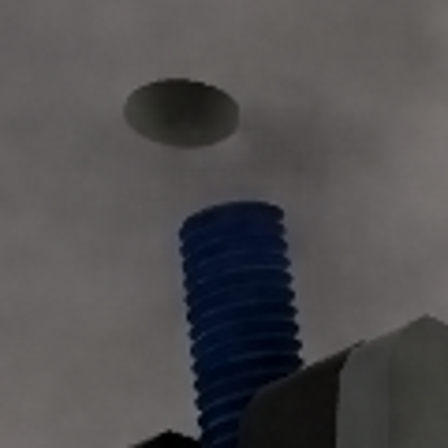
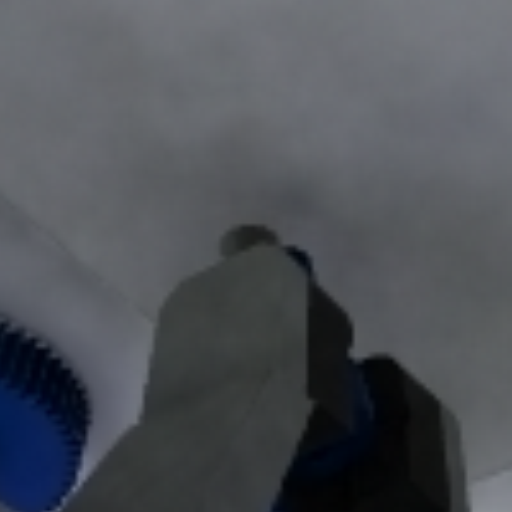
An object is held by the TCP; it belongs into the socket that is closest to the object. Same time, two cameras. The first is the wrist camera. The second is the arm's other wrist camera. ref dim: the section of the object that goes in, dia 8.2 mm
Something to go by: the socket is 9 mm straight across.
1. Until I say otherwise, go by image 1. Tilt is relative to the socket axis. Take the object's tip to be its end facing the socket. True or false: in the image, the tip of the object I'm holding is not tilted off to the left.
False
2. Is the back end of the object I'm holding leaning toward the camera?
No.
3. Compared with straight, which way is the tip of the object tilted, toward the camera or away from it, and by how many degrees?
Toward the camera, 10°
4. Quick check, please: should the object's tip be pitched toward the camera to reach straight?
No
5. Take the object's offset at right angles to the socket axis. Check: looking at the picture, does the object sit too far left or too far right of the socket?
Too far right
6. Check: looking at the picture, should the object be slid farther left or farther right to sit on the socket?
Farther left
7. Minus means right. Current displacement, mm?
-4.5 mm
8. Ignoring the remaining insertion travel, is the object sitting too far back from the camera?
Yes.
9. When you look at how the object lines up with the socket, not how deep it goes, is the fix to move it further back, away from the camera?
No
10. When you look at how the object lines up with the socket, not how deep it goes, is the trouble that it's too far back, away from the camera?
Yes
